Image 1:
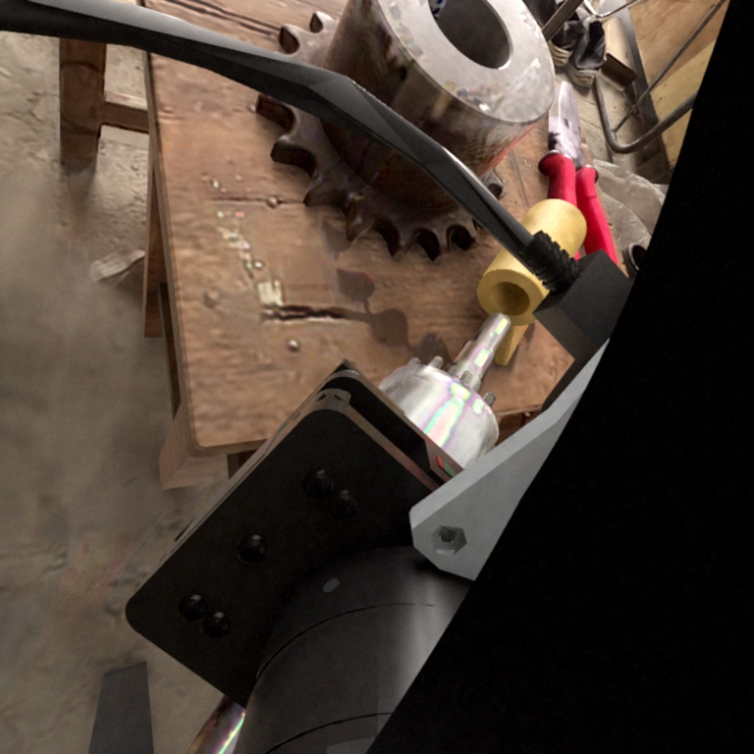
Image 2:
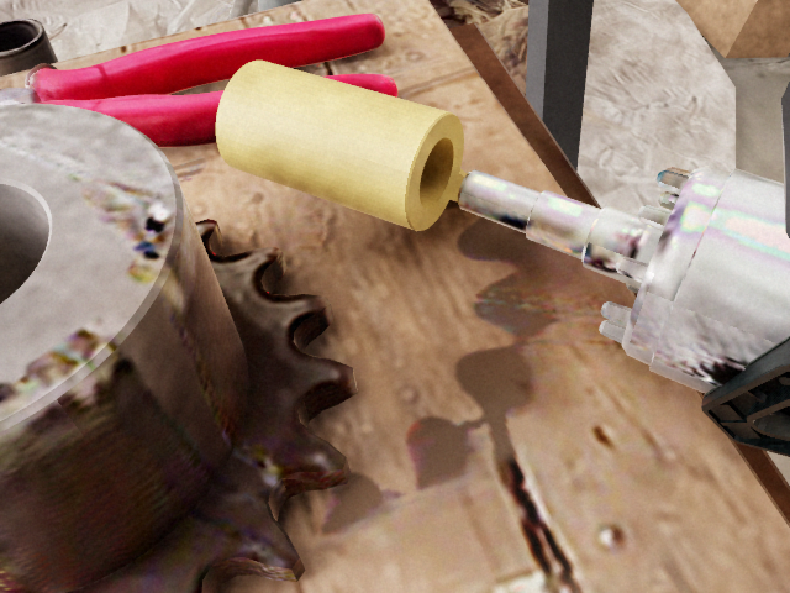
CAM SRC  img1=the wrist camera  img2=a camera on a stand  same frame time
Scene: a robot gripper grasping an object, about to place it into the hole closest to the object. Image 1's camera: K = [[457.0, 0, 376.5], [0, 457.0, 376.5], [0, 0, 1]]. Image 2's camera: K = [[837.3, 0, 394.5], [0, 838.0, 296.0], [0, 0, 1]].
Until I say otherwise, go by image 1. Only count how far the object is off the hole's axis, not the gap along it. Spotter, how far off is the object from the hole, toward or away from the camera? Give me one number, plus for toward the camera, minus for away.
-8.8 mm
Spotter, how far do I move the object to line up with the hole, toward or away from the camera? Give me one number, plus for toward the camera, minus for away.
+8.8 mm
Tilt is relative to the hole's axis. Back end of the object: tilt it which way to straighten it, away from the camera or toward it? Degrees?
Toward the camera, 3°
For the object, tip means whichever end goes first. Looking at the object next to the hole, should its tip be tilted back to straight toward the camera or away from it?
Its tip should be tilted back away from the camera.
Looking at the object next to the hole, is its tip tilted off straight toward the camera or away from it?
Its tip is tilted off toward the camera.
